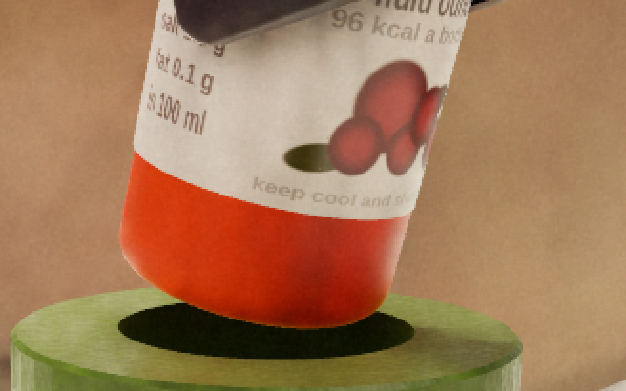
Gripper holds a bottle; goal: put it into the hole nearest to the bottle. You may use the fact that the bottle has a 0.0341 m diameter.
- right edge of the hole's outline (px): (413, 328)
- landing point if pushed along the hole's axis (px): (247, 320)
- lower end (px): (248, 283)

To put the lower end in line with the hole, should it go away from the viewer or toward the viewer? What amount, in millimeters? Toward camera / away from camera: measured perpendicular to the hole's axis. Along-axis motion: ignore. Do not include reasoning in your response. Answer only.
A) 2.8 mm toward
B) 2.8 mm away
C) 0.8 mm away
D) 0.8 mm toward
A

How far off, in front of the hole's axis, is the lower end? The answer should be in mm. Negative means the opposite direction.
-2.8
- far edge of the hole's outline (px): (265, 298)
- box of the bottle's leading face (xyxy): [121, 238, 374, 337]
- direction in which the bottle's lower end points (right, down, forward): [-0.21, 0.91, 0.36]
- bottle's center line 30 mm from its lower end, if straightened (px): (252, 32)
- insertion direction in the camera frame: [-0.02, 0.98, 0.22]
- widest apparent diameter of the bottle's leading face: 257 px
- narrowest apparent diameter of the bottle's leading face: 82 px
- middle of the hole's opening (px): (266, 325)

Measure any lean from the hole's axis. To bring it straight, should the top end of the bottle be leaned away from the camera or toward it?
Lean it 9 degrees away from the camera.

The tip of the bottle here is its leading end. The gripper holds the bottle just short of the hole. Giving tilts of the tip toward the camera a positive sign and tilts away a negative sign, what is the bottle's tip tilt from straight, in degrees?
-9°
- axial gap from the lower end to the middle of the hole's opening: 4.7 mm
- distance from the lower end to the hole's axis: 3.6 mm
